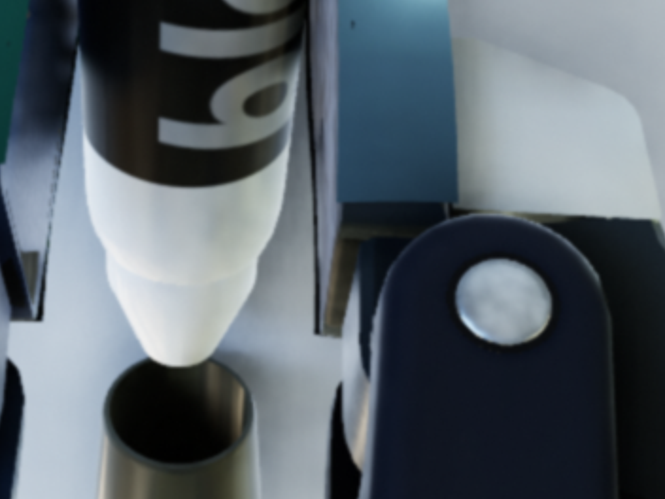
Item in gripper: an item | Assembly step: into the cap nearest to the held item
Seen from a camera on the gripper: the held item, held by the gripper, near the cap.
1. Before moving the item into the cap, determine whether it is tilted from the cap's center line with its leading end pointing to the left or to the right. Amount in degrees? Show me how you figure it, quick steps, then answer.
Leading end at (179, 336)
30 mm back along its center line: (187, 104)
If it were straight, that would be at (182, 93)
The difference has a component of 5.7 px to the right
At about 11.61 px/mm, that's 5.7 / 11.61 = 0.5 mm
Its back end leans asin(0.5 / 30) = 1° that way, so its leading end points to the left
Final answer: Left, 1°

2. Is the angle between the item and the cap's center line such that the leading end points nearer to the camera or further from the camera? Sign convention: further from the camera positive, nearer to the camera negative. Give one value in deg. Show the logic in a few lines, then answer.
If it were straight, the item would be seen about 44° from end-on
It's seen about 41° from end-on
Its back end leans 44 - 41 = 3° nearer to the camera, so its leading end points further from the camera
Final answer: 3

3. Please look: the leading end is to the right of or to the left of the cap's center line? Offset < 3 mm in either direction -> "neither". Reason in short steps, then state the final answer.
Leading end at (179, 336), cap at (179, 407)
Gap along the axis ≈ 8.5 mm
Pushed straight in, it lands at (178, 391)
Its miss has a component of 0.8 px to the left
Scale that way ≈ 9.46 px/mm
Offset = 0.8 / 9.46 = 0.1 mm
Final answer: neither
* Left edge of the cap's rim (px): (108, 407)
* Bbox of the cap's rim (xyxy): [109, 356, 248, 464]
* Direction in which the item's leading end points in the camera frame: [-0.04, 0.75, 0.66]
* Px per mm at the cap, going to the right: 9.5
